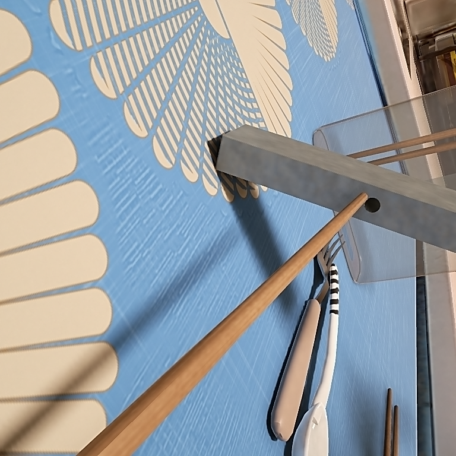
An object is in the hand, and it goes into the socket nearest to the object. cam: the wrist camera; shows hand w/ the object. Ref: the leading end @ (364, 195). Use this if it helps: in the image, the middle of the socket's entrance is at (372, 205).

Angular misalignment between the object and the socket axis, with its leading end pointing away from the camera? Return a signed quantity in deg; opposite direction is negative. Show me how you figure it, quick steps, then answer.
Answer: Leading end at (364, 195)
50 mm back along its center line: (316, 243)
If it were straight, that would be at (344, 239)
The difference has a component of 15.1 px away from the camera
At about 2.68 px/mm, that's 15.1 / 2.68 = 5.6 mm
Its tail end leans asin(5.6 / 50) = 6° that way, so its leading end points toward the camera
So: -6

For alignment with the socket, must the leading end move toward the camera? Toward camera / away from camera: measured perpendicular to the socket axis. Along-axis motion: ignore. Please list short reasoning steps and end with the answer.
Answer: Leading end at (364, 195), socket at (372, 205)
Gap along the axis ≈ 4.2 mm
Pushed straight in, it lands at (365, 193)
Its miss has a component of 8.9 px toward the camera
Scale that way ≈ 2.23 px/mm
Offset = 8.9 / 2.23 = 4.0 mm
So: no

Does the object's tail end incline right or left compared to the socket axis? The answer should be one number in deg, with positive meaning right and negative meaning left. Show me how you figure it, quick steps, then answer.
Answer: Leading end at (364, 195)
50 mm back along its center line: (316, 243)
If it were straight, that would be at (344, 239)
The difference has a component of 24.0 px left
At about 3.0 px/mm, that's 24.0 / 3.0 = 8.0 mm
Its tail end leans asin(8.0 / 50) = 9° that way, so its leading end points right
So: -9
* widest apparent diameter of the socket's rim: 16 px
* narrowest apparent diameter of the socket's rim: 15 px
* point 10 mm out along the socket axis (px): (369, 212)
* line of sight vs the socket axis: 19 degrees
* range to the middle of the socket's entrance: 22.2 cm
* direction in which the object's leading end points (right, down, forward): [0.54, -0.38, 0.76]
